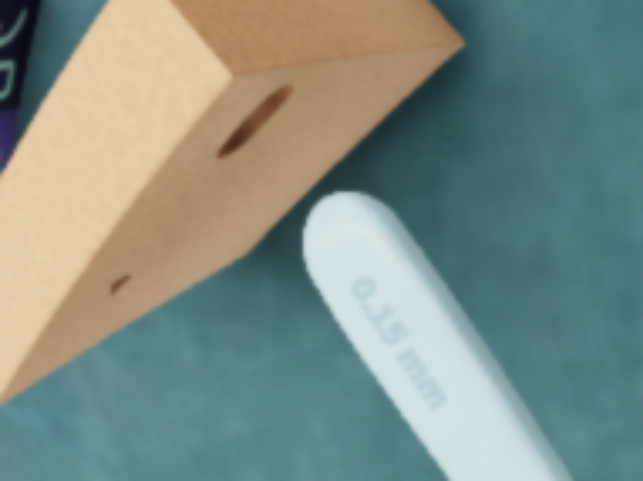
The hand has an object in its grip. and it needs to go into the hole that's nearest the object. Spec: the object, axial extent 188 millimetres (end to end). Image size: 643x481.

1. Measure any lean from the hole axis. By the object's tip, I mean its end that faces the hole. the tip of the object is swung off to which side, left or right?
right
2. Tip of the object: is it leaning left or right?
Right.
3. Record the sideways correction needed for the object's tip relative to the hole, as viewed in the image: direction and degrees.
Left, 7°
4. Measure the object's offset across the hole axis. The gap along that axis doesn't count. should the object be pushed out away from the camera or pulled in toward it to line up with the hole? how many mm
pushed out away from the camera, 7.1 mm
